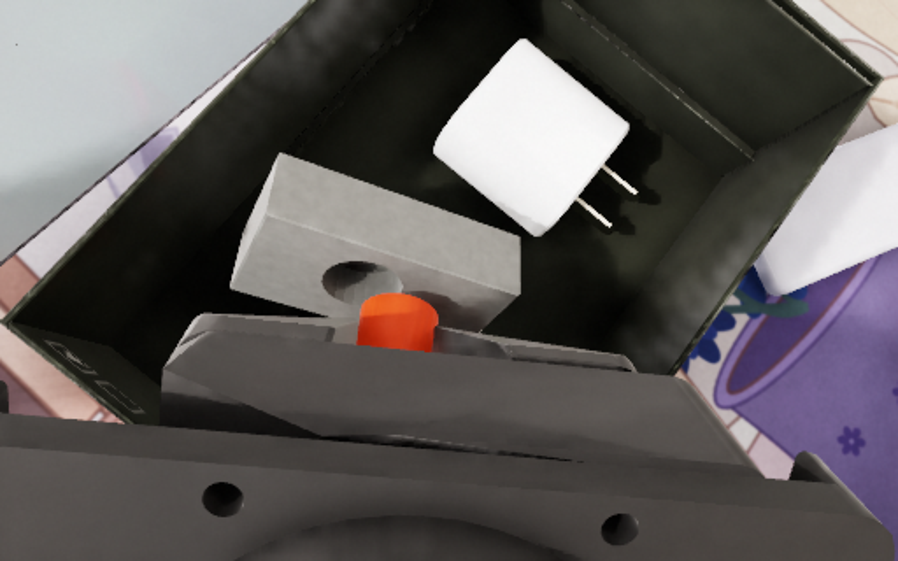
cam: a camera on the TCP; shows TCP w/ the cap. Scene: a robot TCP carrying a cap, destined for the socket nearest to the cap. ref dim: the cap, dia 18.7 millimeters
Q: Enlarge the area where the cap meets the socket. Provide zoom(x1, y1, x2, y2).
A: zoom(300, 120, 580, 400)
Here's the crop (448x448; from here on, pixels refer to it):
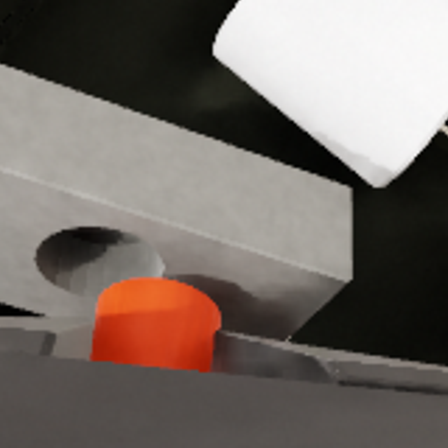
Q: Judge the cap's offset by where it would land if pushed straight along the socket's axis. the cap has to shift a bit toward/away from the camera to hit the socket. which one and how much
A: toward, 2.7 mm
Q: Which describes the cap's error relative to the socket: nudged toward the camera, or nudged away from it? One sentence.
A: It's nudged away from the camera.
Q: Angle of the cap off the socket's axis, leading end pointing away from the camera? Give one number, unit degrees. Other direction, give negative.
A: +1
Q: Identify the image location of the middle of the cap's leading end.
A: (158,313)
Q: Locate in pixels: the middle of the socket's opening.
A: (99,264)
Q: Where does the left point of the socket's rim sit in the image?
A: (33,256)
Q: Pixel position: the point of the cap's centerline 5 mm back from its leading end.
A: (154,341)
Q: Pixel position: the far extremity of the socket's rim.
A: (96,298)
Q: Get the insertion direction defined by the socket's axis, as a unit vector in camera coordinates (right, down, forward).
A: [0.05, -0.83, 0.56]
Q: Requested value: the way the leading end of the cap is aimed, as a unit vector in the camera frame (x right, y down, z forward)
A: [0.10, -0.81, 0.57]
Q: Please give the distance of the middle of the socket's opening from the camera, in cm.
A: 18.6 cm
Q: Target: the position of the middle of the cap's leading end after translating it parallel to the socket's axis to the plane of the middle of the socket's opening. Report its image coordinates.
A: (162,281)
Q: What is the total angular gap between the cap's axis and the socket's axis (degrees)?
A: 3 degrees
